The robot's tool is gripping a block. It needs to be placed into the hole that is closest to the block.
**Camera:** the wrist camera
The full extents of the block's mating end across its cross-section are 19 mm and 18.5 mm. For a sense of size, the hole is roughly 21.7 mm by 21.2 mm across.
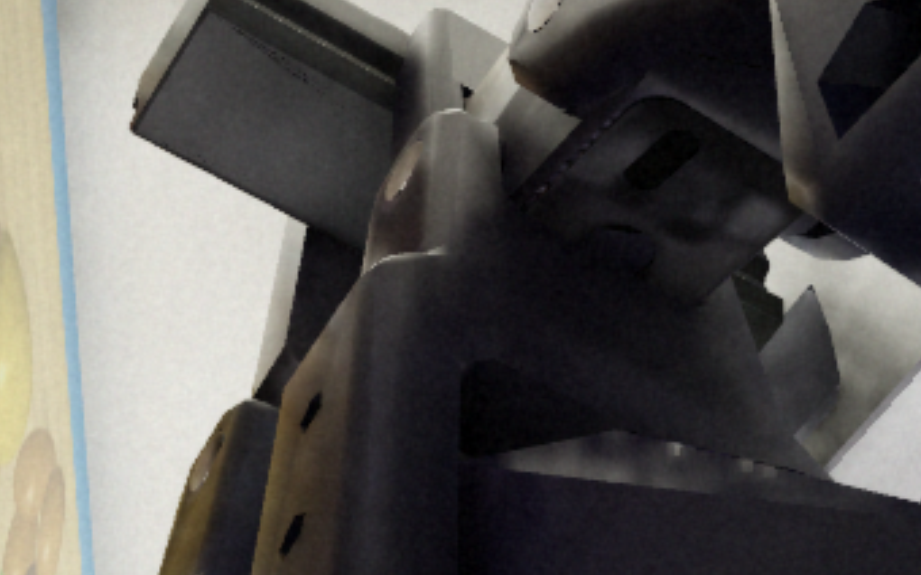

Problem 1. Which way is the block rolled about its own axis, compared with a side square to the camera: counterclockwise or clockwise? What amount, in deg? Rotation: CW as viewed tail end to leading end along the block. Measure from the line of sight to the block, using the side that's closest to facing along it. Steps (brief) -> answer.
Across its leading end, its midline runs from (676,385) to (776,265)
Square to the camera, that would run from (687,402) to (762,251)
So it's rolled about 25° clockwise
So: clockwise, 25 degrees

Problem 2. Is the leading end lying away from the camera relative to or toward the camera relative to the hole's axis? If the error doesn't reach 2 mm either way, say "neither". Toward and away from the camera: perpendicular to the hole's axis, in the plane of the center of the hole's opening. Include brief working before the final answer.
Leading end at (725,326), hole at (766,405)
Gap along the axis ≈ 3.9 mm
Pushed straight in, it lands at (753,343)
Its miss has a component of 42.3 px away from the camera
Scale that way ≈ 3.91 px/mm
Offset = 42.3 / 3.91 = 10.8 mm
So: away

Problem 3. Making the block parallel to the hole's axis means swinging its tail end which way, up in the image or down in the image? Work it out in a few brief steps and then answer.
Leading end at (725,326)
50 mm back along its center line: (336,125)
If it were straight, that would be at (342,93)
The difference has a component of 30.7 px down in the image
At about 9.82 px/mm, that's 30.7 / 9.82 = 3.1 mm
Its tail end leans asin(3.1 / 50) = 4° that way, so its leading end points up in the image
So: up

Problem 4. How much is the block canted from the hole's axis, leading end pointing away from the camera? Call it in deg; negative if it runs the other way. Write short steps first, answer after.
If it were straight, the block would be seen about 68° from end-on
It's seen about 59° from end-on
Its tail end leans 68 - 59 = 9° toward the camera, so its leading end points away from the camera
So: 9
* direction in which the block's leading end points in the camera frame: [0.82, 0.46, 0.35]
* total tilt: 9 degrees
